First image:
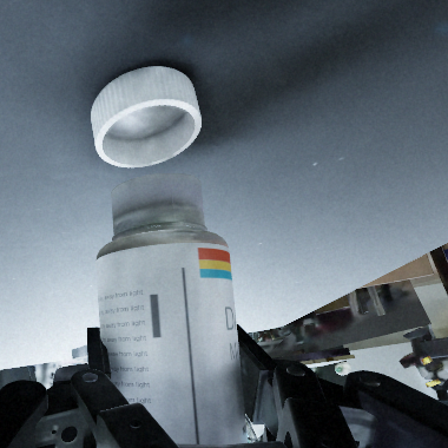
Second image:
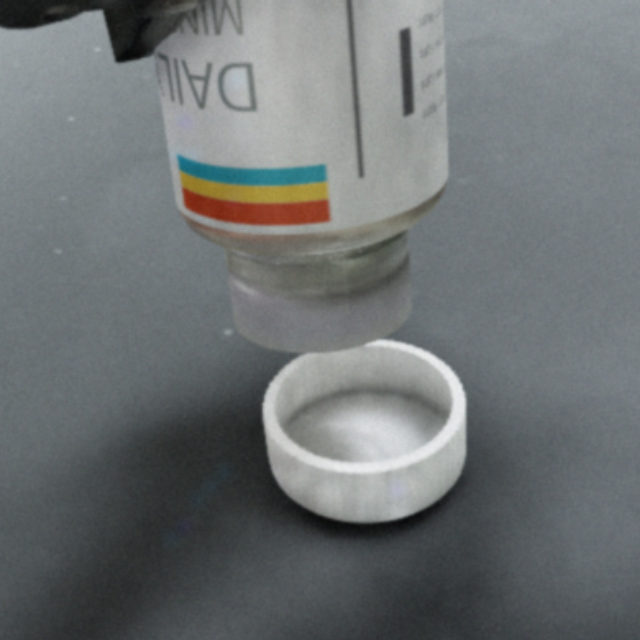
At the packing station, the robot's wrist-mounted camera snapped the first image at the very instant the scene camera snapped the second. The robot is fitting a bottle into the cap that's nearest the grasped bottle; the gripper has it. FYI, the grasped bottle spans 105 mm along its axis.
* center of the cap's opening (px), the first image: (147, 138)
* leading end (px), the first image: (155, 190)
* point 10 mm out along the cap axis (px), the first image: (152, 161)
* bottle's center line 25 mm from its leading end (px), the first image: (160, 253)
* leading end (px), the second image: (321, 310)
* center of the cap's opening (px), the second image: (362, 400)
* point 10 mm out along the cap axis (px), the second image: (359, 361)
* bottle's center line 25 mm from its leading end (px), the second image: (310, 190)
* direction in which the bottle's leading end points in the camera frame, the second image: [0.13, 0.88, 0.45]
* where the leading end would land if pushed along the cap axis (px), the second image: (327, 371)
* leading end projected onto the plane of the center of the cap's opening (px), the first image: (148, 155)
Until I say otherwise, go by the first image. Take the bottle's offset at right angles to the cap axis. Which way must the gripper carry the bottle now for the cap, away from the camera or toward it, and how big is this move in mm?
Toward the camera, 11.6 mm.
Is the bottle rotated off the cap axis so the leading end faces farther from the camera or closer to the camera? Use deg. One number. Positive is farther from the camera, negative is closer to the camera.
-8
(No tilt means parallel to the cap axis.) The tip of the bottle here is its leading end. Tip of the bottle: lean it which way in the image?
Left
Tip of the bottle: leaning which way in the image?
Right
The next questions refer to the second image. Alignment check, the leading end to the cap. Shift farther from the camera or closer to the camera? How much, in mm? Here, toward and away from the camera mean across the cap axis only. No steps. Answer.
9.7 mm closer
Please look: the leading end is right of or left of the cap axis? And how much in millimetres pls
6.5 mm left
